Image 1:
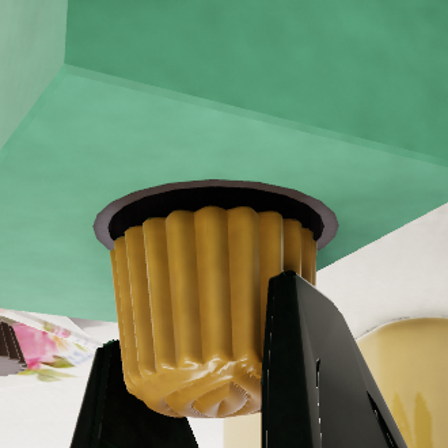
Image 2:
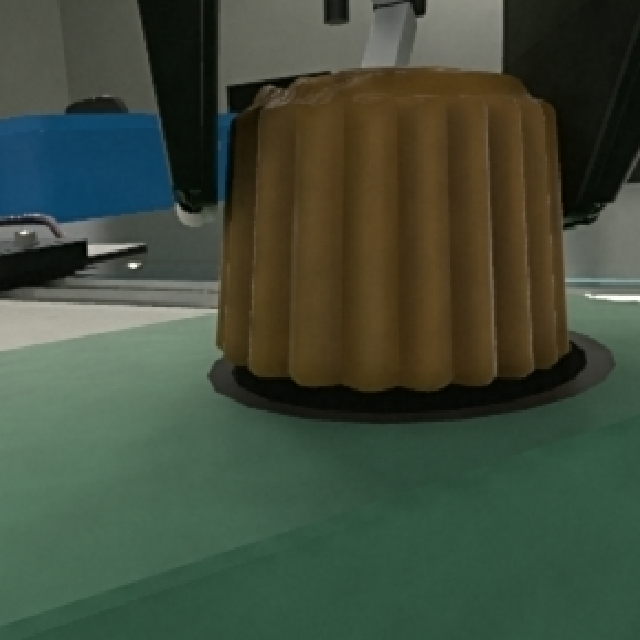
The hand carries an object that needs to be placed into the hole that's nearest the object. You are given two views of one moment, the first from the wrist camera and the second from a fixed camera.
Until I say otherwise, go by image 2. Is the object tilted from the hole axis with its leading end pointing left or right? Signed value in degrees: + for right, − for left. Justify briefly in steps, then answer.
Leading end at (387, 342)
20 mm back along its center line: (389, 100)
If it were straight, that would be at (376, 101)
The difference has a component of 12.5 px right
At about 12.73 px/mm, that's 12.5 / 12.73 = 1.0 mm
Its rear end leans asin(1.0 / 20) = 3° that way, so its leading end points left
So: -3
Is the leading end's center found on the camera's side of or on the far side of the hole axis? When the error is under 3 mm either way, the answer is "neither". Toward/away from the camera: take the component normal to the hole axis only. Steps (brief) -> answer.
Image 2: leading end at (387, 342), hole at (402, 356)
Image 1: leading end at (213, 248), hole at (216, 231)
Let g be the gap along the axis, d the offset away from image 2's camera, and s the offset to the right in image 2
s ≈ -1.2 mm
In image 2 it looks 1.2 mm out along the axis: 0.97 g + 0.25 d = 1.2
In image 1 it looks 2.3 mm out along the axis: 0.93 g - 0.32 d - 0.14 s = 2.3
Solving: g = 1.7 mm, d = -1.8 mm
So: neither
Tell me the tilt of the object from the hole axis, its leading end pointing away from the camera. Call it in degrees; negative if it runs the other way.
-1
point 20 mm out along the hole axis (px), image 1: (217, 376)
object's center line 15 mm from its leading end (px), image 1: (218, 354)
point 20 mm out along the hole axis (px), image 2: (392, 122)
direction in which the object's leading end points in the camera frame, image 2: [0.03, 0.98, 0.18]
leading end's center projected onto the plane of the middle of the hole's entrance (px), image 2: (388, 362)
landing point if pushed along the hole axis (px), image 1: (213, 237)
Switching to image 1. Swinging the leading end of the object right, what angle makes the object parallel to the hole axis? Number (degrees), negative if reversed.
+2
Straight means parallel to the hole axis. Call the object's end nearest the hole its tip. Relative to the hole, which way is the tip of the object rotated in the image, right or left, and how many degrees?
Left, 2 degrees
